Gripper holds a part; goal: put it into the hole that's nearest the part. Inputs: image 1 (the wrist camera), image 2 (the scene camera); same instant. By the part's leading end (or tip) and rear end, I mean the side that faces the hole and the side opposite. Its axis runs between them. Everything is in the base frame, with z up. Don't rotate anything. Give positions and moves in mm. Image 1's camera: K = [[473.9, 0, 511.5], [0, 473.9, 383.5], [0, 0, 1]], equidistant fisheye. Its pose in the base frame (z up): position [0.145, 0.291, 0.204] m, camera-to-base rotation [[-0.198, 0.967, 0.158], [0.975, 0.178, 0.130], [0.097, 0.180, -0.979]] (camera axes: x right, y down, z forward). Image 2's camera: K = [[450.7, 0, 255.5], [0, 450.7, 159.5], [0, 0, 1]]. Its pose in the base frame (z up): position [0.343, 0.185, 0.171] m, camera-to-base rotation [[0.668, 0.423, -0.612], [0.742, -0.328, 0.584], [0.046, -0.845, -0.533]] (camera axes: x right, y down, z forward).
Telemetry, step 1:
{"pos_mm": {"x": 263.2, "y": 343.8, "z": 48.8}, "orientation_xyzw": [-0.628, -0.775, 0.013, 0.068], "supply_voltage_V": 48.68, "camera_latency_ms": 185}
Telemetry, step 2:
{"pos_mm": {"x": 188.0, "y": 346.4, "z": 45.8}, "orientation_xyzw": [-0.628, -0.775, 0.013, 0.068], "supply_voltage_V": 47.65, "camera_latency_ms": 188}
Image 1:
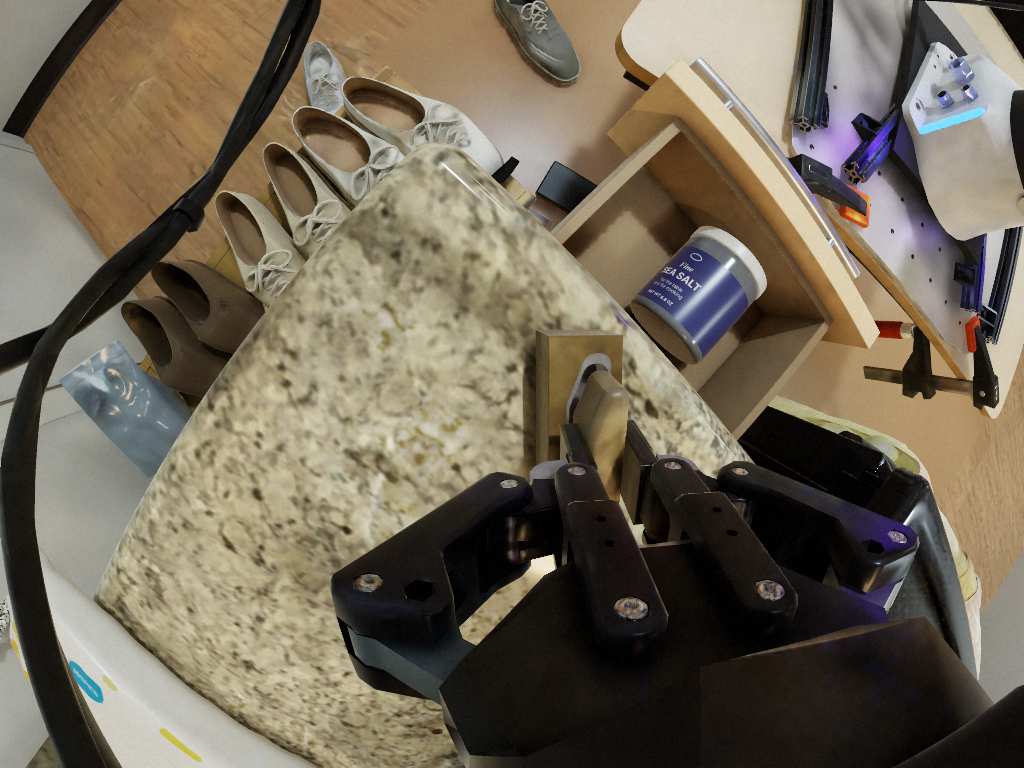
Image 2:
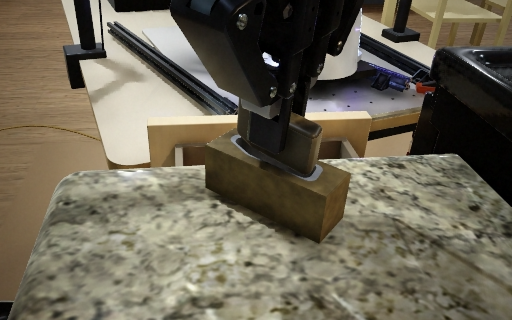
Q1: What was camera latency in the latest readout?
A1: 188 ms
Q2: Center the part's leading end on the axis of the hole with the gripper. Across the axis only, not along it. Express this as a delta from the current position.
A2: {"x": -0.3, "y": 0.2, "z": 0.0}
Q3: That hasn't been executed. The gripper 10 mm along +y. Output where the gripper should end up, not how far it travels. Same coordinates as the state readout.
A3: {"x": 188.0, "y": 356.4, "z": 45.8}
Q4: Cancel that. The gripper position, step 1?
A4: {"x": 263.2, "y": 343.8, "z": 48.8}
